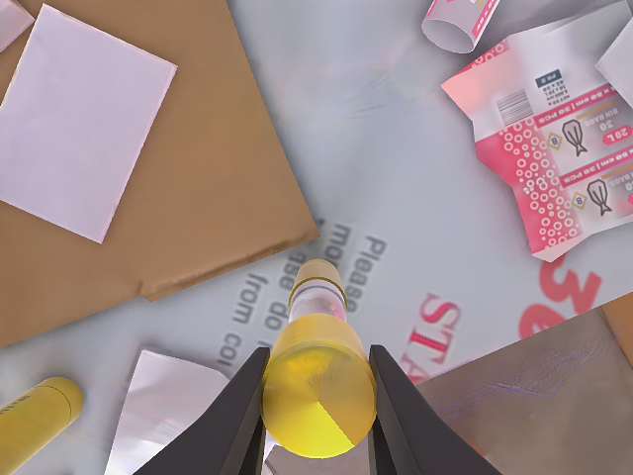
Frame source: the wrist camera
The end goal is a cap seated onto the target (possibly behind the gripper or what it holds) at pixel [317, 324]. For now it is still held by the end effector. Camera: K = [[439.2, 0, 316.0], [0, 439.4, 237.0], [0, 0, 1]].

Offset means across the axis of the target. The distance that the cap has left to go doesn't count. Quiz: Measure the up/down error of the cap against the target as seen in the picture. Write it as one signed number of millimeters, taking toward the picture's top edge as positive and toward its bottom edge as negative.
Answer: -1.5 mm
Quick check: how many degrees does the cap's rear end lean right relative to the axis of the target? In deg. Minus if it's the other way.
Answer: 0
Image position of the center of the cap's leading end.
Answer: (318, 358)
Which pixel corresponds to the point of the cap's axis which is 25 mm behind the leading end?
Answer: (318, 394)
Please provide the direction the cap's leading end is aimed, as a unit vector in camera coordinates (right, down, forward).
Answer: [0.00, -0.03, 1.00]
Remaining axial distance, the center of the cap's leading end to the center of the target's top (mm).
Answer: Hard to tell when looking along the axis: about 21 to 38 mm. A side view would settle it.
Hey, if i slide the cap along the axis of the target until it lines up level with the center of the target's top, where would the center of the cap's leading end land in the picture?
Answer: (318, 328)
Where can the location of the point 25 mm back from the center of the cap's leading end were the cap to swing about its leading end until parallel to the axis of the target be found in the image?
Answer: (317, 396)
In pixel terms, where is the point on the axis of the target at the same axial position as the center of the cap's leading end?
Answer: (316, 353)
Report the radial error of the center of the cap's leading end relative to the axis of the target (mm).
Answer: 1.5 mm
